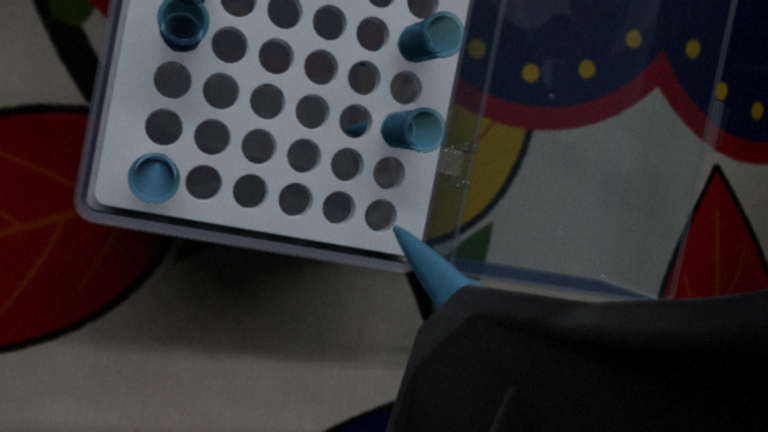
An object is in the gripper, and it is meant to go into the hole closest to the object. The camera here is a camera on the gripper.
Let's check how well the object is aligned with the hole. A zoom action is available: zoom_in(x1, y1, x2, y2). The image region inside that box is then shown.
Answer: zoom_in(340, 170, 450, 280)
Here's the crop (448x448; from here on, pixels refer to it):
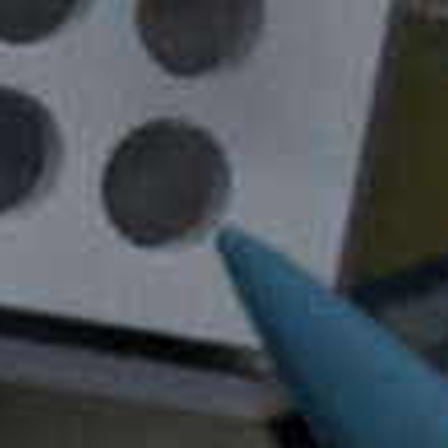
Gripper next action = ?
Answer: Tilt the object's back end 9° toward the top of the picture and 3° to the far side, pivoting on its leading end. Then guide it straight in.
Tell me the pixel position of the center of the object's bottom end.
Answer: (227, 237)
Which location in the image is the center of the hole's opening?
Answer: (166, 188)
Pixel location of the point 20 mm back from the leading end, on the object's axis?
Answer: (308, 331)
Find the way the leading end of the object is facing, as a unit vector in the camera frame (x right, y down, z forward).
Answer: [-0.18, -0.21, 0.96]
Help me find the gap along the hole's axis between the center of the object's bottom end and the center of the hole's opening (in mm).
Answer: 12.6
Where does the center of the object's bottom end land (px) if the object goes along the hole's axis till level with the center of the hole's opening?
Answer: (163, 215)
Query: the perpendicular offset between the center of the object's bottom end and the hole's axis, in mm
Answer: 1.6
